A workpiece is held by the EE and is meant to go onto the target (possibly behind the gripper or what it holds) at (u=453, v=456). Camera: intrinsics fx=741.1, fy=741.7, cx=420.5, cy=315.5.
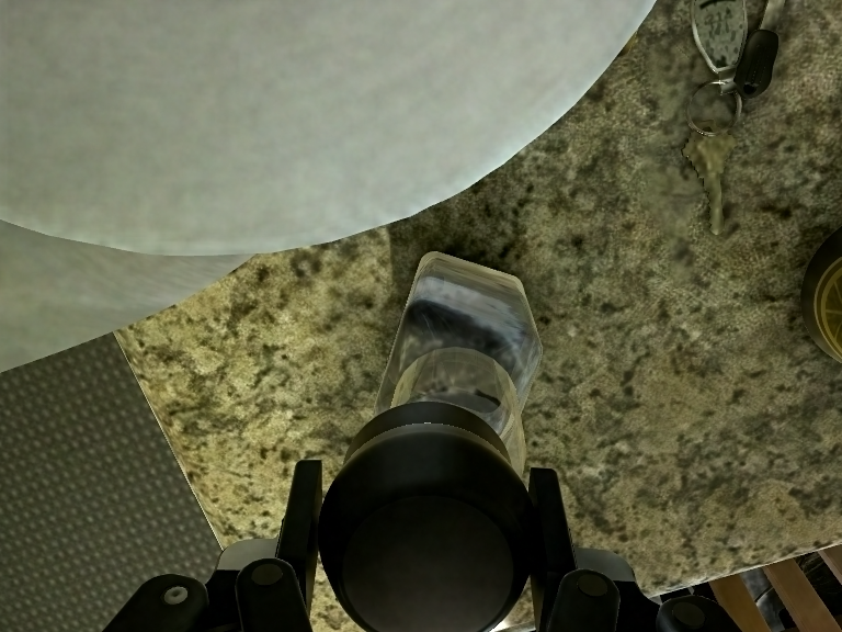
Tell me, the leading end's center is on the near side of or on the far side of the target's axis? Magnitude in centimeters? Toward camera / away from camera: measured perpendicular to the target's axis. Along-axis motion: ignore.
near side, 0.2 cm
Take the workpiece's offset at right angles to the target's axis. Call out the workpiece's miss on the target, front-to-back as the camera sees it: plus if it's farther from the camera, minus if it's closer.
-2 mm
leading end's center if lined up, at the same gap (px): [452, 488]
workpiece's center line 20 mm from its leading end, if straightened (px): [423, 518]
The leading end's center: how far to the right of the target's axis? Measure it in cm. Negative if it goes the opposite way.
-0.7
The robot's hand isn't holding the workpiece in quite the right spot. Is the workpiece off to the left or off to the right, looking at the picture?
It's off to the left.
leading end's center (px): [427, 480]
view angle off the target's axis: 26°
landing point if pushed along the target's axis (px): [430, 448]
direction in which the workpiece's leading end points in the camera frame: [0.00, -0.27, 0.96]
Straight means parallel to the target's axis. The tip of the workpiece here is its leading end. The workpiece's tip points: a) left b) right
a
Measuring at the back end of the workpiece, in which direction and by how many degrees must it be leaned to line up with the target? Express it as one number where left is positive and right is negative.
+3°
